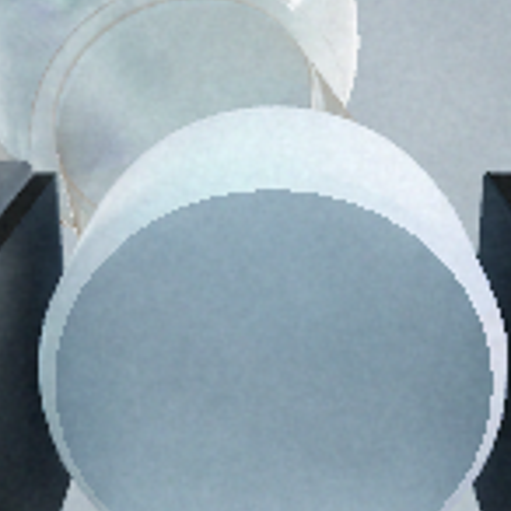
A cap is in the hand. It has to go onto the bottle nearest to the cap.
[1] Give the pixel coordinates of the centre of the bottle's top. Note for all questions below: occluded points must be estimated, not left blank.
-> (233, 217)

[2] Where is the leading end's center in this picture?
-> (274, 299)

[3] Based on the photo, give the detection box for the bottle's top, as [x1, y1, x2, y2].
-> [80, 78, 379, 337]

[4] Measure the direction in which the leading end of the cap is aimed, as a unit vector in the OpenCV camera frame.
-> [0.00, -0.38, 0.93]

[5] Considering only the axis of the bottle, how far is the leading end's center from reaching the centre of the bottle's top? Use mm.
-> 14.1 mm

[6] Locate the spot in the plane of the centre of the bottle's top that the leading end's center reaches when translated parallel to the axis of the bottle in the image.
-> (237, 219)

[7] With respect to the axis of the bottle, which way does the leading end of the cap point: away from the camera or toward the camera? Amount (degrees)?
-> away, 21 degrees

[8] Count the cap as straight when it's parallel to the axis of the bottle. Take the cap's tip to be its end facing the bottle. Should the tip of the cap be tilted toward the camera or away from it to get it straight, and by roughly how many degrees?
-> Toward the camera, 21°

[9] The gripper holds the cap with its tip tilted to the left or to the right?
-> The tip is tilted to the right.

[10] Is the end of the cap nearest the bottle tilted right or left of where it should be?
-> right

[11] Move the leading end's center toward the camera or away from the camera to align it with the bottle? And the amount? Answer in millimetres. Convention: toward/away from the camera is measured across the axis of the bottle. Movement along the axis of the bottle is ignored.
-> toward, 0.3 mm
